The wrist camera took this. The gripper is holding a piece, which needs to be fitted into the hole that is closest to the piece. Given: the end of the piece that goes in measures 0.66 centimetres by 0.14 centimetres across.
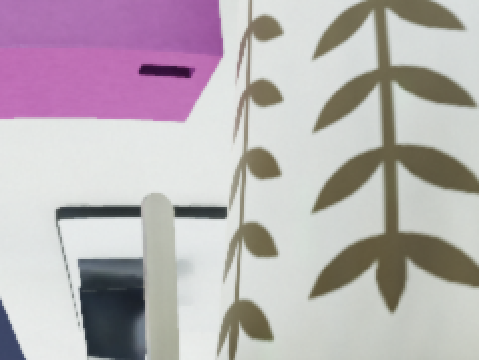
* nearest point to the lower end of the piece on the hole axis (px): (174, 189)
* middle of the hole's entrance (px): (166, 70)
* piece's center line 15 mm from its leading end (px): (160, 268)
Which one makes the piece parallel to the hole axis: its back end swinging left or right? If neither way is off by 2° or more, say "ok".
ok
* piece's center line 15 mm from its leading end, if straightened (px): (160, 268)
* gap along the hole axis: 26 mm
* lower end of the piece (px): (156, 193)
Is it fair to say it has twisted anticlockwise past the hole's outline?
No
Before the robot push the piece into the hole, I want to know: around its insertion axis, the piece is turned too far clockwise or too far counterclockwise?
Too far clockwise
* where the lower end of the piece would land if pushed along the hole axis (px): (149, 75)
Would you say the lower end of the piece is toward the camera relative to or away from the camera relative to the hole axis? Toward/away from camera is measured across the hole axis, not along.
away
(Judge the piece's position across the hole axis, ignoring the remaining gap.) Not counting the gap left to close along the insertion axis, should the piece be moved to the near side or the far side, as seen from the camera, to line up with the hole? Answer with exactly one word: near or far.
near
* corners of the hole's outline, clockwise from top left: (141, 63), (196, 67), (190, 77), (137, 74)
